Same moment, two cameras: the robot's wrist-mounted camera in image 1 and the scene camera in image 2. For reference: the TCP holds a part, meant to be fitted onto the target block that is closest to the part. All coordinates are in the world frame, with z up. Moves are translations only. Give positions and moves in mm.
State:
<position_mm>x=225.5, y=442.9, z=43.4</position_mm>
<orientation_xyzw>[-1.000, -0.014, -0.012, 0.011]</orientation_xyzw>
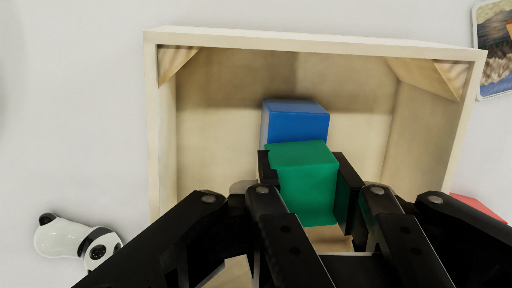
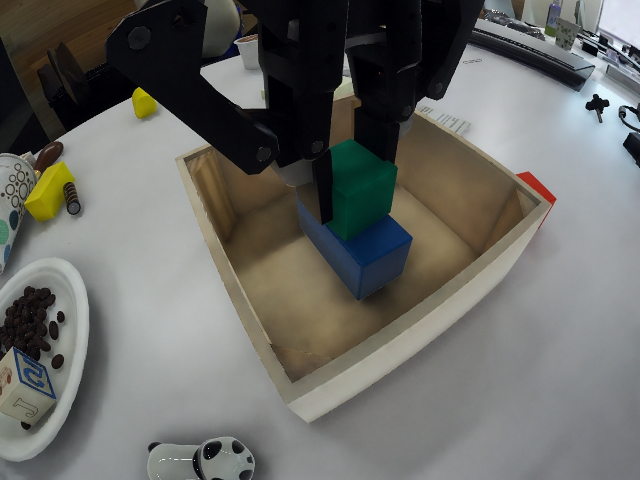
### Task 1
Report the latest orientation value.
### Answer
[-1.000, -0.014, -0.012, 0.011]
